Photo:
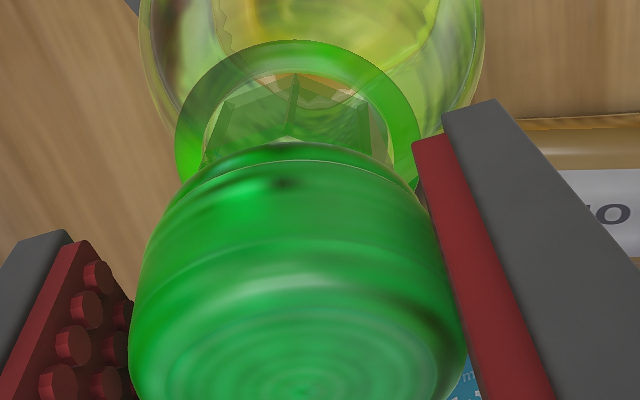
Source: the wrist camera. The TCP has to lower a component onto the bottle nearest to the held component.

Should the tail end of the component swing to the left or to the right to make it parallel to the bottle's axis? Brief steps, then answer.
Leading end at (293, 247)
10 mm back along its center line: (298, 324)
If it were straight, that would be at (286, 313)
The difference has a component of 13.5 px to the right
At about 10.81 px/mm, that's 13.5 / 10.81 = 1.2 mm
Its tail end leans asin(1.2 / 10) = 7° that way, so its leading end points to the left
Answer: left

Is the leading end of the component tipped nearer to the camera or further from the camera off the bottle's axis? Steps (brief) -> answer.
If it were straight, the component would be seen about 37° from end-on
It's seen about 46° from end-on
Its tail end leans 46 - 37 = 9° further from the camera, so its leading end points nearer to the camera
Answer: nearer

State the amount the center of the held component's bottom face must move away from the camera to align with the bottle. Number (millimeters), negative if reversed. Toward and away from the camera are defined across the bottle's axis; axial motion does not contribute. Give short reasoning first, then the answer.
Leading end at (293, 247), bottle at (290, 222)
Gap along the axis ≈ 4.7 mm
Pushed straight on, it lands at (296, 222)
Its miss has a component of 0.9 px nearer to the camera
Scale that way ≈ 7.35 px/mm
Offset = 0.9 / 7.35 = 0.1 mm
Answer: 0.1
